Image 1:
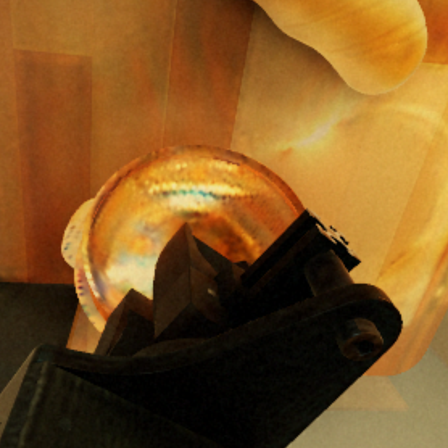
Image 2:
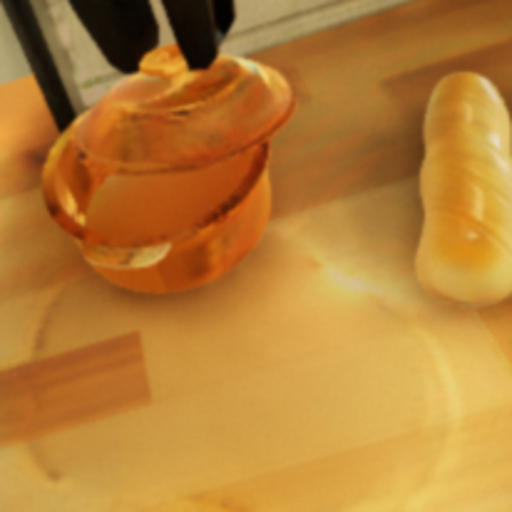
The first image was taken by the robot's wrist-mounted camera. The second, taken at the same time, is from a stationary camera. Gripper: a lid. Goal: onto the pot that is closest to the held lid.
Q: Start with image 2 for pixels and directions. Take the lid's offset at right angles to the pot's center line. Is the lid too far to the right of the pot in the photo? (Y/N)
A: Y
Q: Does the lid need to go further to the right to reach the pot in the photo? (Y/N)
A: N
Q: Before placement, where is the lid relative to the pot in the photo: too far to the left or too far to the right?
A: It's too far to the right.
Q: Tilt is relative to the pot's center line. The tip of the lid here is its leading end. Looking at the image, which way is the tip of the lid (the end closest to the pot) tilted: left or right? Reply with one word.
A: left
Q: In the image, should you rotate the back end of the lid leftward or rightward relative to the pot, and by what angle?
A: Leftward, 3°
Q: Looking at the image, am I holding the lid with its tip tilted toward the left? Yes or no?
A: Yes
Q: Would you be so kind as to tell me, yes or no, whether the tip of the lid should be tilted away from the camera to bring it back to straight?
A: Yes
